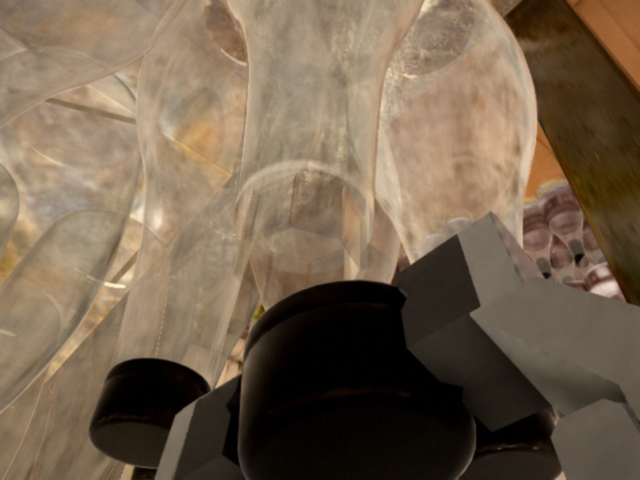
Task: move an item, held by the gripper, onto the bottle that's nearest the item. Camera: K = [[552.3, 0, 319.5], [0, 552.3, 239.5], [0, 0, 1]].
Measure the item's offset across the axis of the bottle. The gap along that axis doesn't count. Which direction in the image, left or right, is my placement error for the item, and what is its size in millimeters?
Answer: Right, 8.1 mm
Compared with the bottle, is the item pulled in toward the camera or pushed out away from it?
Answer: Pulled in
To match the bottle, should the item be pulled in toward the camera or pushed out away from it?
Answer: Pushed out
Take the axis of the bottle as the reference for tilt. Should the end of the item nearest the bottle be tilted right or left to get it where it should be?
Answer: right
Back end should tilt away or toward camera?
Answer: away
